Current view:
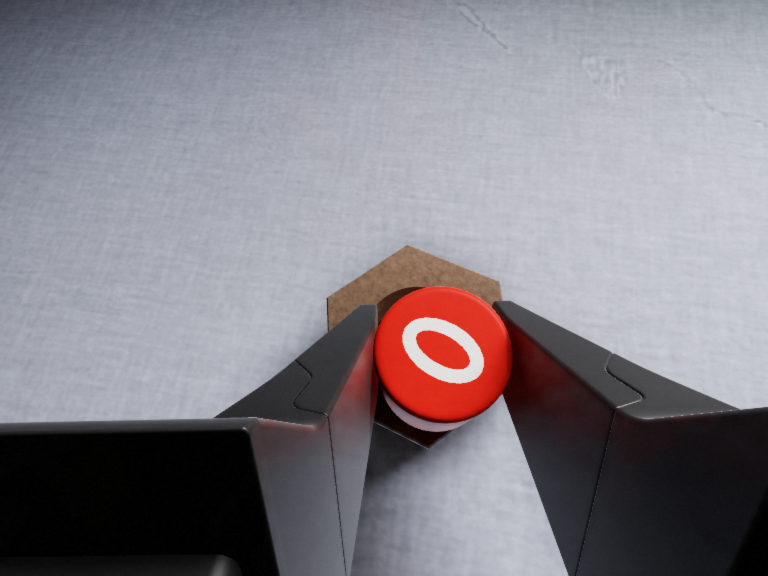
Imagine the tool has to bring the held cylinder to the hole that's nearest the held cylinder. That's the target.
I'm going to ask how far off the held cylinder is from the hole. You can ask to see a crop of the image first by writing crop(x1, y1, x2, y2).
crop(310, 220, 610, 520)
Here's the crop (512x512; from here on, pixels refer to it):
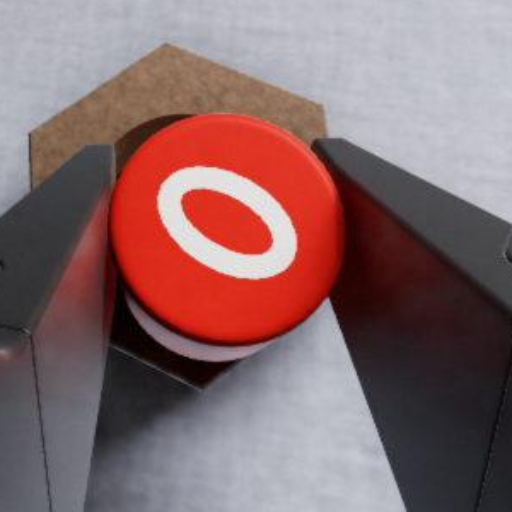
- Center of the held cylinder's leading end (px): (211, 265)
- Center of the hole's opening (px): (183, 201)
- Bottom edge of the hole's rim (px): (185, 296)
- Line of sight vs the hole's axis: 14 degrees
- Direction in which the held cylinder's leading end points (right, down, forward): [0.04, 0.36, 0.93]
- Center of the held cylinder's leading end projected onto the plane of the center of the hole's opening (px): (211, 266)
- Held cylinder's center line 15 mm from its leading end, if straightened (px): (214, 247)
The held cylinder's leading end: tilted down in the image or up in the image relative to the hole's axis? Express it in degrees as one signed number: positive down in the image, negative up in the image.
+1
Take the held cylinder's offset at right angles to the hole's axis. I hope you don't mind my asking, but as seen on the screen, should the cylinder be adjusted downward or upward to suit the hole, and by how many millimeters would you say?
Upward, 10 mm
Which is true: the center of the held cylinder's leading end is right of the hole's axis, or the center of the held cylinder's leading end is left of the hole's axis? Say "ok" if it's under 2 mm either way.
Right
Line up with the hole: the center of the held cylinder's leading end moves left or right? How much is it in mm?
4 mm left
